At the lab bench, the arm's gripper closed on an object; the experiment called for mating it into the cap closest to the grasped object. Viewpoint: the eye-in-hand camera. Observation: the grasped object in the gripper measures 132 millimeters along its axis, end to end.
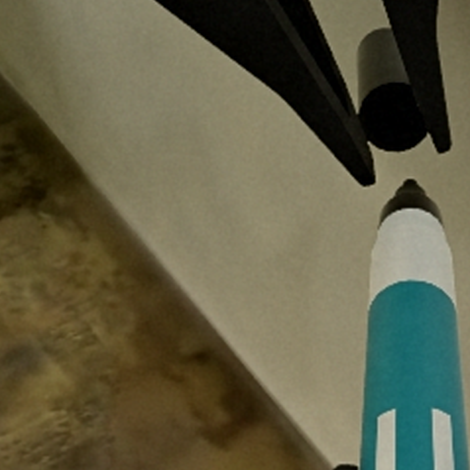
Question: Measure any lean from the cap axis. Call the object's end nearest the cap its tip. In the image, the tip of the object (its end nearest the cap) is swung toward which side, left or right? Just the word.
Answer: right

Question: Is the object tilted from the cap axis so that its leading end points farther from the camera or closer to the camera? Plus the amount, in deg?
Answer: farther, 4 degrees

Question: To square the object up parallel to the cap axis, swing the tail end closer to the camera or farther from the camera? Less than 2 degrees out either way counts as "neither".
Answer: farther

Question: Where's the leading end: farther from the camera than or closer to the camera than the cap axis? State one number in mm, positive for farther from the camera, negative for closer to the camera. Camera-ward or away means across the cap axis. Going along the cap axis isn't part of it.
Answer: 6
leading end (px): (410, 182)
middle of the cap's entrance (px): (395, 118)
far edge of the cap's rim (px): (400, 145)
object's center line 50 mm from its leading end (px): (412, 299)
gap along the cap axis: 22 mm
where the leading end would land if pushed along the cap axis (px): (403, 139)
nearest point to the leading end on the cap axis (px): (402, 160)
